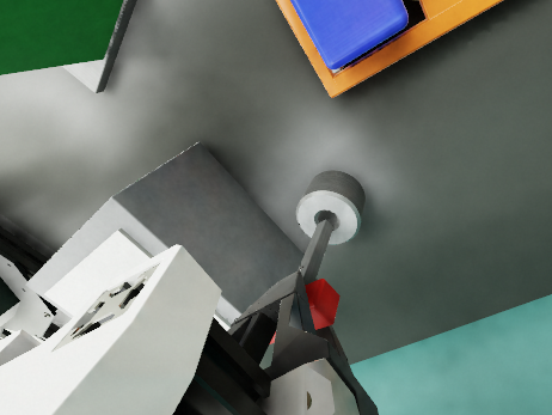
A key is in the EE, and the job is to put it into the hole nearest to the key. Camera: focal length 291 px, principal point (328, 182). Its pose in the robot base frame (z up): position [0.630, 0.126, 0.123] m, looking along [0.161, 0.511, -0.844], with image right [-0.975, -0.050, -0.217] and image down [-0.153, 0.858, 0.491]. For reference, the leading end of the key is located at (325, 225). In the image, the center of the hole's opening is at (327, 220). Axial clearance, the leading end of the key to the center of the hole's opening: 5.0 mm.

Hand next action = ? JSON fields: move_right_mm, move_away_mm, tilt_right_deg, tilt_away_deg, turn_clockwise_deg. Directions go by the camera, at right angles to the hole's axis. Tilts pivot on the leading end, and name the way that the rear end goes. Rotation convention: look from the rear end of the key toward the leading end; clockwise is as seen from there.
{"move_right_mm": -0.2, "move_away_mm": 0.0, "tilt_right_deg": 1, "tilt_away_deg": 0, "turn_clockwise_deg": 0}
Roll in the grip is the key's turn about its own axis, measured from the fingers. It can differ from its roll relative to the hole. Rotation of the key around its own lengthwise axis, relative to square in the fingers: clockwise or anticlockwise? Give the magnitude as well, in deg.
Can't tell exactly from this view: somewhere between 12 degrees clockwise and 18 degrees anticlockwise. A closer look or another angle would help.
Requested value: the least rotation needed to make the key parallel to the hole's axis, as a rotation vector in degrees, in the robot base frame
[-1, -1, 0]
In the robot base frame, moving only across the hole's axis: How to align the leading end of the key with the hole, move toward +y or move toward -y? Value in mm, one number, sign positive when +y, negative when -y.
0
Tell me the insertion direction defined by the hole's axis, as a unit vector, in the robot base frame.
[0.00, 0.00, -1.00]
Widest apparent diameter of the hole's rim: 25 px
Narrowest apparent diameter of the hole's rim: 19 px
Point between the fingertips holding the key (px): (298, 294)
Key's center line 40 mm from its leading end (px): (307, 271)
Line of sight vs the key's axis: 40 degrees
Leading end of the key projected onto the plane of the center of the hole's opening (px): (327, 221)
